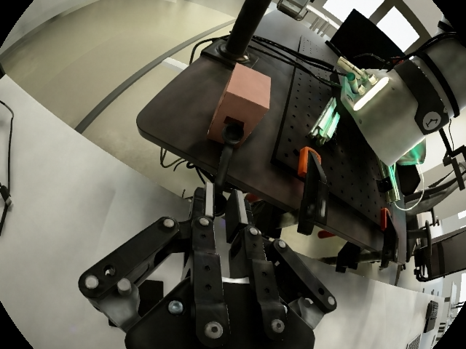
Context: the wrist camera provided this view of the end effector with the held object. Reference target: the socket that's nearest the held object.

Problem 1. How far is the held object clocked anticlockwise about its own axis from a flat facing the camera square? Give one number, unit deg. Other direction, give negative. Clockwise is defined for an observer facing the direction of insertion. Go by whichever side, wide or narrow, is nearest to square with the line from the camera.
-14
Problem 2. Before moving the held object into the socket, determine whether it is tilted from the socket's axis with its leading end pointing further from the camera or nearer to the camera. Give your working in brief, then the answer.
If it were straight, the held object would be seen about 48° from end-on
It's seen about 63° from end-on
Its tail end leans 63 - 48 = 15° further from the camera, so its leading end points nearer to the camera
Answer: nearer
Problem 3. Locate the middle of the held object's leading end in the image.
x=234, y=124
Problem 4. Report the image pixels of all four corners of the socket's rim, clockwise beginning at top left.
x=226, y=115, x=247, y=123, x=242, y=130, x=223, y=122
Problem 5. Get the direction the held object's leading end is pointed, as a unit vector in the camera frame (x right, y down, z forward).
[0.21, -0.96, 0.21]
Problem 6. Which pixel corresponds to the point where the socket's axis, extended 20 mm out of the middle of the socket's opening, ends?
x=231, y=139
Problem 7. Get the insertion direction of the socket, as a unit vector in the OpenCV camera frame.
[0.17, -0.88, 0.45]
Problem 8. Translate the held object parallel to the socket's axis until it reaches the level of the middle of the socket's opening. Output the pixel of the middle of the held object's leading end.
x=235, y=123
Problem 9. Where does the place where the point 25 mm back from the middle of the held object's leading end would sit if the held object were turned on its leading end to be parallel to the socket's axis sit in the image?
x=229, y=145
